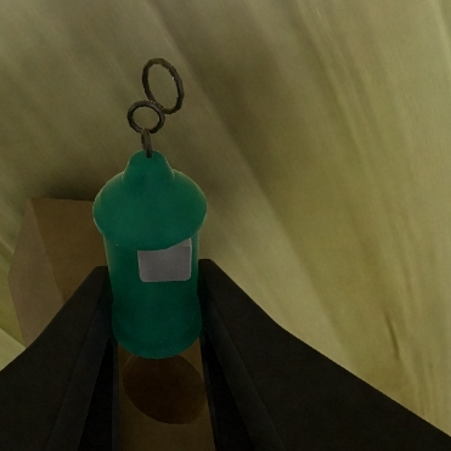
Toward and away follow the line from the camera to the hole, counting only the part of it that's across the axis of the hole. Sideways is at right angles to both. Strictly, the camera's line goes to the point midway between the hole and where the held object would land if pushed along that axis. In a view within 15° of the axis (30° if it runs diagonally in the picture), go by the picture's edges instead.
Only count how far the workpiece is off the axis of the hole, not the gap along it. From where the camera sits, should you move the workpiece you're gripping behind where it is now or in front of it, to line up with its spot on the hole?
Behind
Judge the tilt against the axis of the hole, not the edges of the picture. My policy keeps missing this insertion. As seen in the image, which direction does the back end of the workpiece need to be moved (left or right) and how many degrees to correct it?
Right, 18.7 degrees
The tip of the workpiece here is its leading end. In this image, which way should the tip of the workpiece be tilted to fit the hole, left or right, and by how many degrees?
Left, 18.7 degrees
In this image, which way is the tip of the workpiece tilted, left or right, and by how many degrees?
Right, 18.7 degrees
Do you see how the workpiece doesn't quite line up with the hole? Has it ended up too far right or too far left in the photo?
It's ended up too far left.
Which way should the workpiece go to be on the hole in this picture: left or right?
right
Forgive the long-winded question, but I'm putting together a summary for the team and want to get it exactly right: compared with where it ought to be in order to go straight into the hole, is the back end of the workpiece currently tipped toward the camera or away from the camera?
Toward
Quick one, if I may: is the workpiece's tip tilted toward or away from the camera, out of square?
Away
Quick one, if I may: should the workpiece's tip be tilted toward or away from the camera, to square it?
Toward
